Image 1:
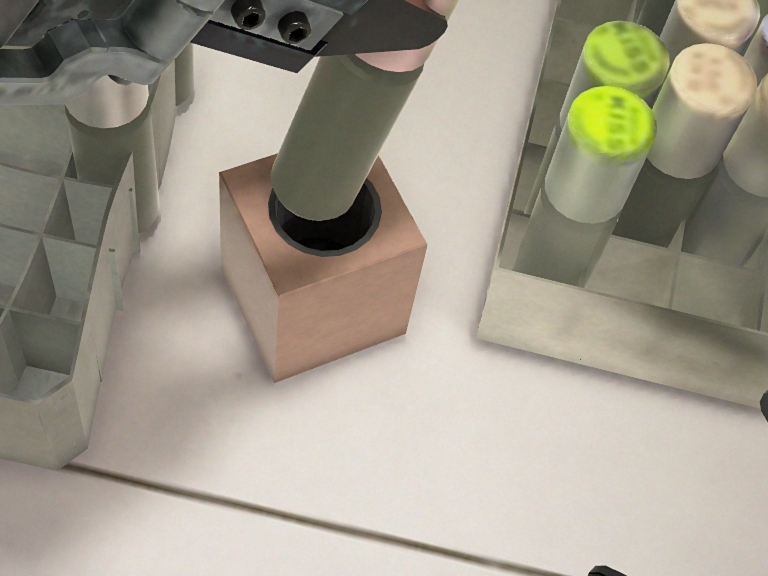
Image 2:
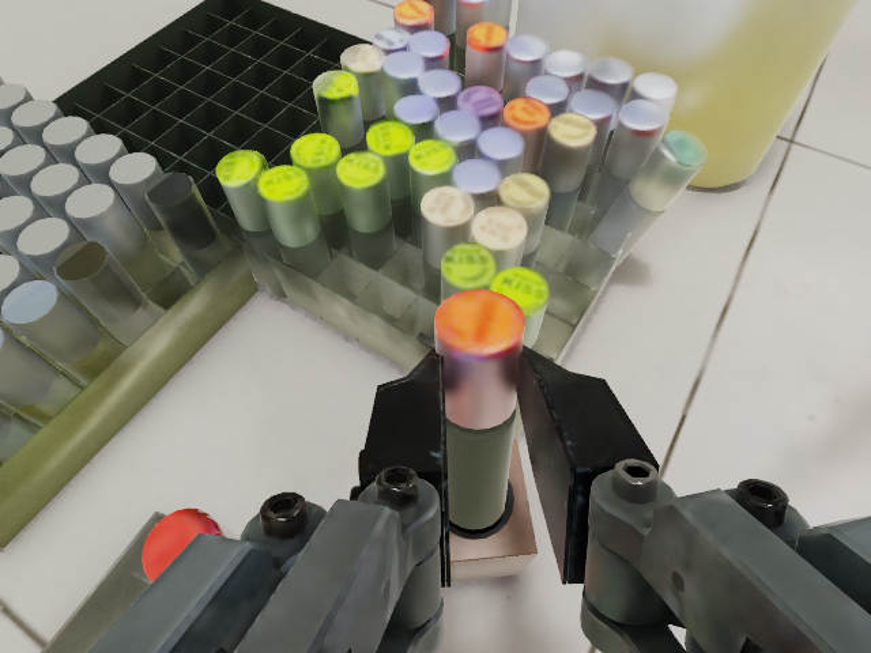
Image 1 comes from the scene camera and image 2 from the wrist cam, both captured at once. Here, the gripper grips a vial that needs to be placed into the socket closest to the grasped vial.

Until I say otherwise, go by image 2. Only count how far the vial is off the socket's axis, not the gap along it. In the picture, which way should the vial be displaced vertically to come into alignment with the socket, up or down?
Up

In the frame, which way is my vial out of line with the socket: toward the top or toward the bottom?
bottom

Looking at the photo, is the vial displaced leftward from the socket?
Yes

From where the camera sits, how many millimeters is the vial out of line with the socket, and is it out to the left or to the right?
0.7 mm, to the left

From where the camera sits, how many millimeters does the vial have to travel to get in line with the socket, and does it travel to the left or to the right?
0.7 mm, to the right

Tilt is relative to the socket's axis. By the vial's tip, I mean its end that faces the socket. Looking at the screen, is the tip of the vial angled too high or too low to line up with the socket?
Too low

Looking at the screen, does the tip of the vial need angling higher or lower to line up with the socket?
Higher
